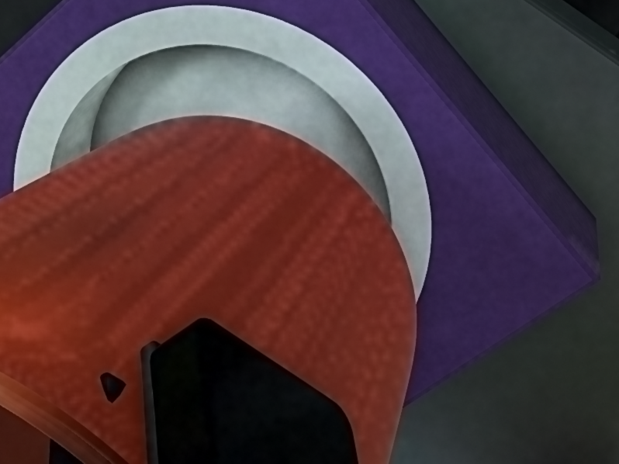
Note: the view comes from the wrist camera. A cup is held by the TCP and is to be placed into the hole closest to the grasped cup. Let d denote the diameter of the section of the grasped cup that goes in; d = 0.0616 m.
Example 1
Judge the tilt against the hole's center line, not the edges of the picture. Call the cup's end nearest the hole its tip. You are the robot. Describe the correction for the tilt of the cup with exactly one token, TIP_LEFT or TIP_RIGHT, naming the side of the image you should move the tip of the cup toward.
TIP_LEFT
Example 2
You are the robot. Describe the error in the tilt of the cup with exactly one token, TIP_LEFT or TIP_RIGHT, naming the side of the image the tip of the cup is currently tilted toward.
TIP_RIGHT
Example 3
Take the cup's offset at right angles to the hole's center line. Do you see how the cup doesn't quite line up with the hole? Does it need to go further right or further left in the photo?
It needs to go further left.
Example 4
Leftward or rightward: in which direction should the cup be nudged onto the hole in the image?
Leftward
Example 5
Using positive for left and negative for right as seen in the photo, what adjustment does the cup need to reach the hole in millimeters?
+11 mm
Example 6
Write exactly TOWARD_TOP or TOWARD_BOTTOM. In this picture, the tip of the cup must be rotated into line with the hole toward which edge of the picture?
TOWARD_BOTTOM
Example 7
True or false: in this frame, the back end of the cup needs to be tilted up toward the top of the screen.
True
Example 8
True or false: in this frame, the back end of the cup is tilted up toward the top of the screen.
False
